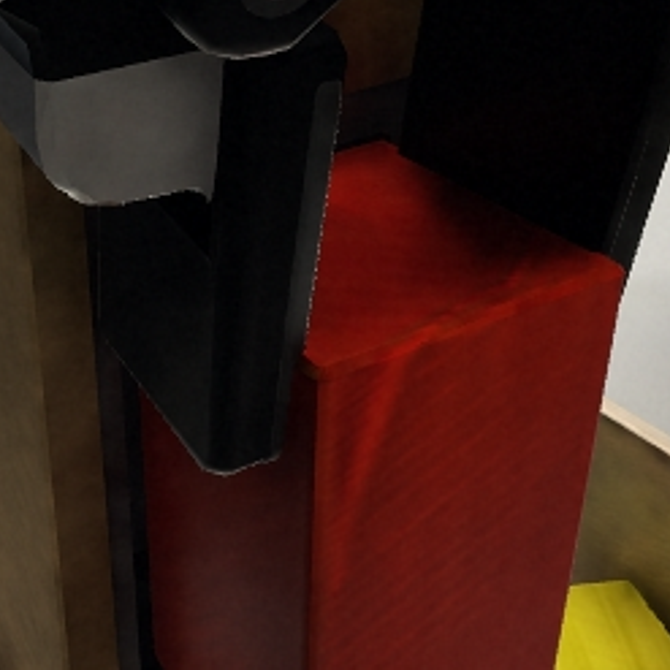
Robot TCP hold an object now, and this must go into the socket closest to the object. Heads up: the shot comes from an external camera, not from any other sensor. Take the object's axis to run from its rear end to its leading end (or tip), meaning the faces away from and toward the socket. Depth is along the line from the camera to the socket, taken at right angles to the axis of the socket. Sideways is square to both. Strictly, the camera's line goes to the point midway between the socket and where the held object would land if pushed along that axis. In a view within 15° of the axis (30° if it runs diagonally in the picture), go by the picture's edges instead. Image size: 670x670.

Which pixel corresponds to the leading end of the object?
[257, 412]
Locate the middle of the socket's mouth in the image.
[256, 422]
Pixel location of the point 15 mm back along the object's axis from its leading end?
[347, 501]
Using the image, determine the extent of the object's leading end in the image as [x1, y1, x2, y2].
[123, 134, 384, 652]
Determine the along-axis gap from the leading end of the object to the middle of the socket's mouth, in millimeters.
0.7 mm
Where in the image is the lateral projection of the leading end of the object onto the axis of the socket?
[260, 426]
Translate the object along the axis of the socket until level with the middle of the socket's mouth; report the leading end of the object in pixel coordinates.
[253, 408]
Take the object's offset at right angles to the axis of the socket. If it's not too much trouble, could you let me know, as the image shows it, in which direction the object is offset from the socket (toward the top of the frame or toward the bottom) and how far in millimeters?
Toward the top of the frame, 0.8 mm
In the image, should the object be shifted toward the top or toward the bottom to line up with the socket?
Toward the bottom
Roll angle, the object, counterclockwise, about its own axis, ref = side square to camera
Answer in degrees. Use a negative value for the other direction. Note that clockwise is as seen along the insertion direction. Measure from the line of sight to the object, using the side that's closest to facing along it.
-35
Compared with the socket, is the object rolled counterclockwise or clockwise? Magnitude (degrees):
0°
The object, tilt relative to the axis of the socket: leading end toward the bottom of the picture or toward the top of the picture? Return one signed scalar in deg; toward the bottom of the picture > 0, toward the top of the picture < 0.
-2
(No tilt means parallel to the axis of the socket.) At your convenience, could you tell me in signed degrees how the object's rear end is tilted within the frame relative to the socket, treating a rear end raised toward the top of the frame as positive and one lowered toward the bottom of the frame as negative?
-2°
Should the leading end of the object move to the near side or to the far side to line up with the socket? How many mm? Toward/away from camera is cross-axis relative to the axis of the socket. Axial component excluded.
Far side, 1.8 mm
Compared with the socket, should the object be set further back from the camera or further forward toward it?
Further back
